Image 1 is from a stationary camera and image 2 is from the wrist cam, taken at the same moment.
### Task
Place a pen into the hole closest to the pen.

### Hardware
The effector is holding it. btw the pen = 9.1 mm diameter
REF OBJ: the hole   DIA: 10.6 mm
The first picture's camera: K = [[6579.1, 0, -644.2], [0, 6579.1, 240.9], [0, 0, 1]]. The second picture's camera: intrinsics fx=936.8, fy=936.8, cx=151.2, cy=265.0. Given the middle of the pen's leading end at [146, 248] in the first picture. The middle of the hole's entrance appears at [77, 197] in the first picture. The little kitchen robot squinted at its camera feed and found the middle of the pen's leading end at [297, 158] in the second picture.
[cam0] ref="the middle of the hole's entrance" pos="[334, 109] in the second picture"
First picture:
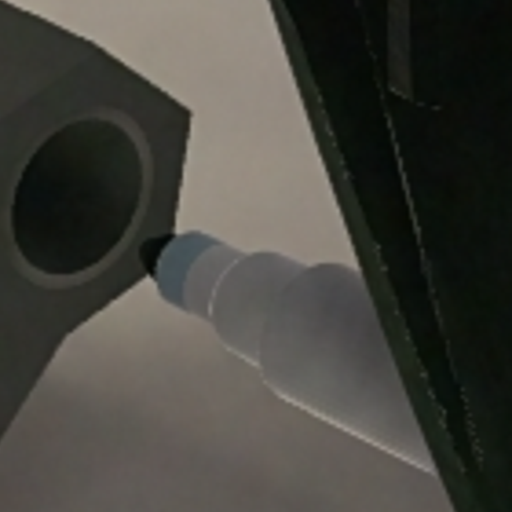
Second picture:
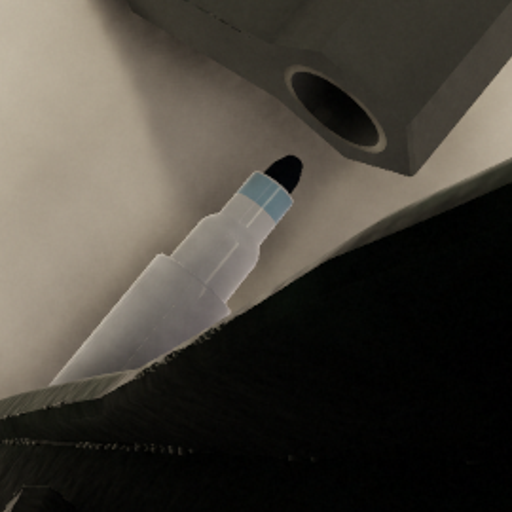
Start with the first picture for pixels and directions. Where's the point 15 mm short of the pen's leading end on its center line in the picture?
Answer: [301, 324]

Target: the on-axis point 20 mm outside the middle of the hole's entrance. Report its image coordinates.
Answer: [279, 297]

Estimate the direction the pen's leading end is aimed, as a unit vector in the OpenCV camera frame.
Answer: [-0.55, -0.32, 0.78]

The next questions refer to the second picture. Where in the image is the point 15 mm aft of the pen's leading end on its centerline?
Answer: [202, 273]

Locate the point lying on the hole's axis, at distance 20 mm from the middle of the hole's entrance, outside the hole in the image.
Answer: [203, 265]

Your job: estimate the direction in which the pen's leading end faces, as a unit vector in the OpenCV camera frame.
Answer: [0.64, -0.76, 0.10]

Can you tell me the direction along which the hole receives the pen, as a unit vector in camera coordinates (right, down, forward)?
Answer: [0.64, -0.76, 0.10]

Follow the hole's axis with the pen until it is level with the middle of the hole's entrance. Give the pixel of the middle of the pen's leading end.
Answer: [331, 118]

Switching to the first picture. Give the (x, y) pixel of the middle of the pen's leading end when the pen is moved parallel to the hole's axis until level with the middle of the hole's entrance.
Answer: [93, 222]

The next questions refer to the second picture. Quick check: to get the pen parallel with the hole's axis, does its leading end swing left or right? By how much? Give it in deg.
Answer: 0°

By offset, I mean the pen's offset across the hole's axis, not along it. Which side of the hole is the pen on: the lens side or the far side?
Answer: the far side

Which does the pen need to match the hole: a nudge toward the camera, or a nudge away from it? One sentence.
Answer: It needs a nudge toward the camera.
